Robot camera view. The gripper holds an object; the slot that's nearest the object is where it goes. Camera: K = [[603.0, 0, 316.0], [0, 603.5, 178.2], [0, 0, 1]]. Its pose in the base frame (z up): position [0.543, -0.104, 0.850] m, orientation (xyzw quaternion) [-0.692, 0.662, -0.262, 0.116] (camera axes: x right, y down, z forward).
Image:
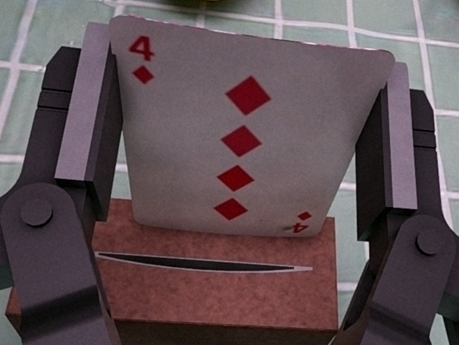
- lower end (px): (228, 231)
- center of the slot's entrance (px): (198, 264)
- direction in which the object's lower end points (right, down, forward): [-0.19, 0.51, 0.84]
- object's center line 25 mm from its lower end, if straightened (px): (236, 192)
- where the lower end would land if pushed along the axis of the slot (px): (228, 232)

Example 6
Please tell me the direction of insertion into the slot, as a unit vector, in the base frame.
[0.00, 0.00, -1.00]

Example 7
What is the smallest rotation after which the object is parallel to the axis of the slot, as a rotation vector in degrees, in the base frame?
[1, 0, 0]

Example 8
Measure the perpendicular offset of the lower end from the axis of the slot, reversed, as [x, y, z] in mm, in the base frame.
[-11.4, 8.0, 0.0]

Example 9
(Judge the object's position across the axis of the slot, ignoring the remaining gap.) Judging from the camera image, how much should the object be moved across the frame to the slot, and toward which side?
7 mm toward the left

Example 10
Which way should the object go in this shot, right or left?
It should go left.

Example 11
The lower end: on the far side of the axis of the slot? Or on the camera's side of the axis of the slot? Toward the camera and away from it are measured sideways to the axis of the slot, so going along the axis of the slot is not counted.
far side

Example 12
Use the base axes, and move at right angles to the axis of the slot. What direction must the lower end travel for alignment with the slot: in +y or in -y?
+y

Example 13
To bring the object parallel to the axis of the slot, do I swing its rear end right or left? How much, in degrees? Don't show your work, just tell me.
1° right
